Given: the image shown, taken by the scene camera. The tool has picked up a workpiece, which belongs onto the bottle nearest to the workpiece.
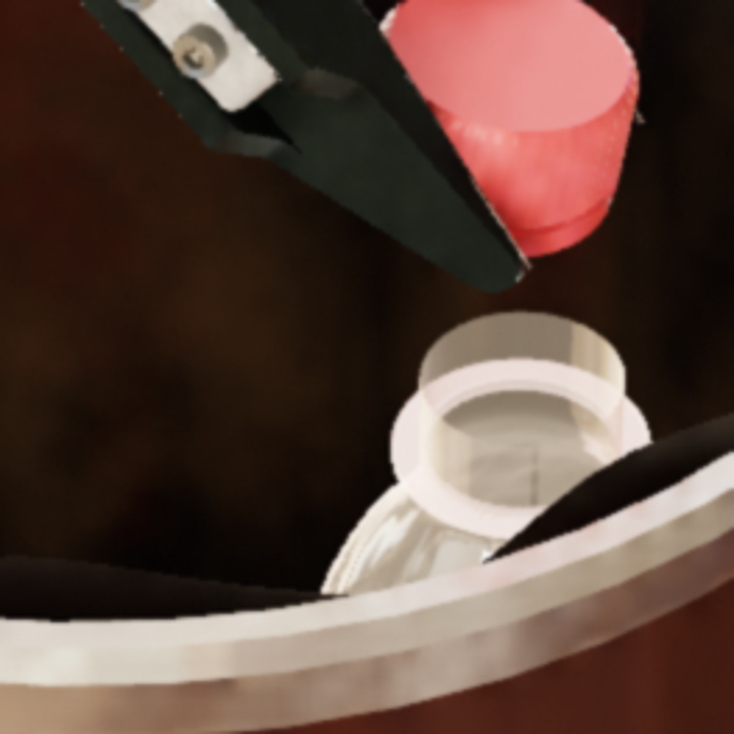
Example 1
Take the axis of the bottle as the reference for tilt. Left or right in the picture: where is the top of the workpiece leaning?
Right
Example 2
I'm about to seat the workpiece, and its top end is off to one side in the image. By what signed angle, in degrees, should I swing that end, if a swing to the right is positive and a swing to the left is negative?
-9°
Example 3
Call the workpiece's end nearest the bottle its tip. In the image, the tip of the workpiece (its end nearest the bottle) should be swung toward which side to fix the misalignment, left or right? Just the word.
right
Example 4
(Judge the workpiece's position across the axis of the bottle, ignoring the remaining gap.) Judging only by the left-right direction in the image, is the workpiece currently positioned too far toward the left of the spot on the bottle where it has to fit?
Yes
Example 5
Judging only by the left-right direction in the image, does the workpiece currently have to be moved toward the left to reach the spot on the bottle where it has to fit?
No
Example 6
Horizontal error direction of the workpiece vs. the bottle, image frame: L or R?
L
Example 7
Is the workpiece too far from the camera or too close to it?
Too close to the camera, by 8 mm.
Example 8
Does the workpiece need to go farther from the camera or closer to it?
Farther from the camera, by 8 mm.
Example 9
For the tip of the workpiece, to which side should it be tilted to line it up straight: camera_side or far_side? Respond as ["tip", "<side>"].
["tip", "camera_side"]
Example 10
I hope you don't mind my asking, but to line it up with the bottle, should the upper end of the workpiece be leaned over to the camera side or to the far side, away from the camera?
Far side
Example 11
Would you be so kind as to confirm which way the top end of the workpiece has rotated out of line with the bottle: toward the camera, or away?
Toward
